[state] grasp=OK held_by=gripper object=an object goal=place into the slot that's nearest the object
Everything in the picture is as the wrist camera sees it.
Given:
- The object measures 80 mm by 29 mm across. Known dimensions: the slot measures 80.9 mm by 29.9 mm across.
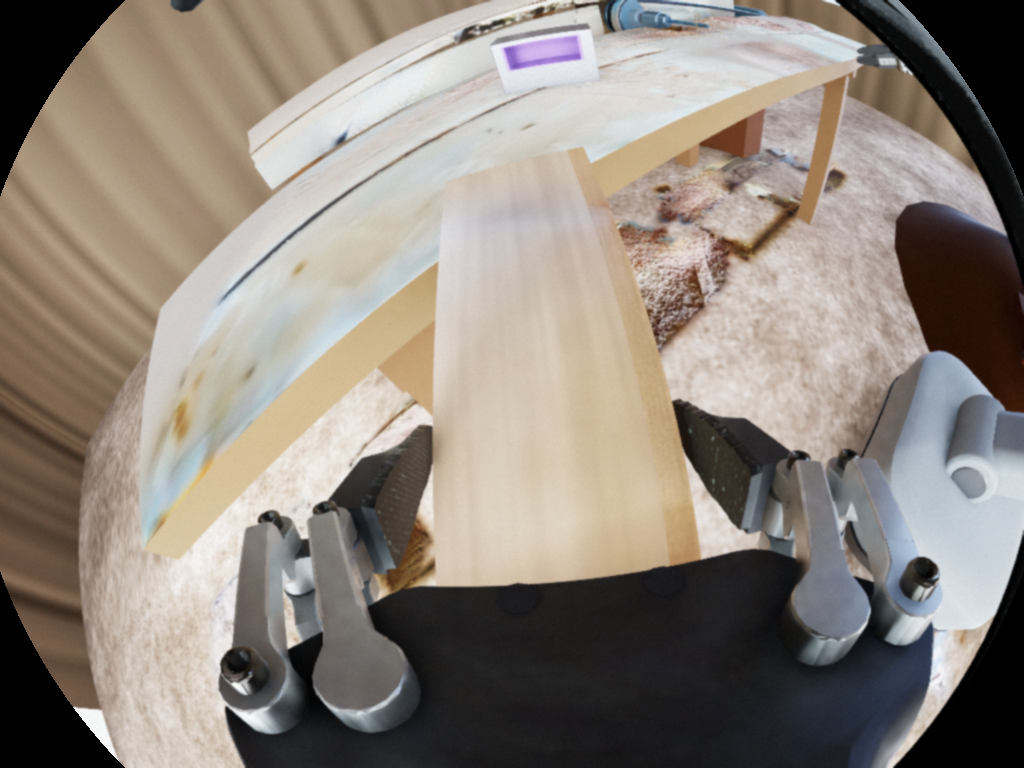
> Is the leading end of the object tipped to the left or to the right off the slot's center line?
Left

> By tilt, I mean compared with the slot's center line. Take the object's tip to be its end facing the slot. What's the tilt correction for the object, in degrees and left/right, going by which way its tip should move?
10° right

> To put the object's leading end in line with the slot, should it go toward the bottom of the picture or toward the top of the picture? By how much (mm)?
Up, 25.6 mm

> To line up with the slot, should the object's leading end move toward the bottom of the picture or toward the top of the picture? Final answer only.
Up

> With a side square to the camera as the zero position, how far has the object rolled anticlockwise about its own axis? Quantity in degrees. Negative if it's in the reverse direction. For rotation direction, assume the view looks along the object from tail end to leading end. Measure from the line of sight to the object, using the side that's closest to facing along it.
7

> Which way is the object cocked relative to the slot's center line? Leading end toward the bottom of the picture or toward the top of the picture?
Up

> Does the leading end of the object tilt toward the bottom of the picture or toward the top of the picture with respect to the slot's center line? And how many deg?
Up, 2°
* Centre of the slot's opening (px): (542, 52)
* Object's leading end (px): (519, 181)
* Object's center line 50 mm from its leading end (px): (527, 236)
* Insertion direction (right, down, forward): [0.11, -0.88, 0.47]
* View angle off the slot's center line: 12°
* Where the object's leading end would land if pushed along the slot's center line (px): (541, 72)
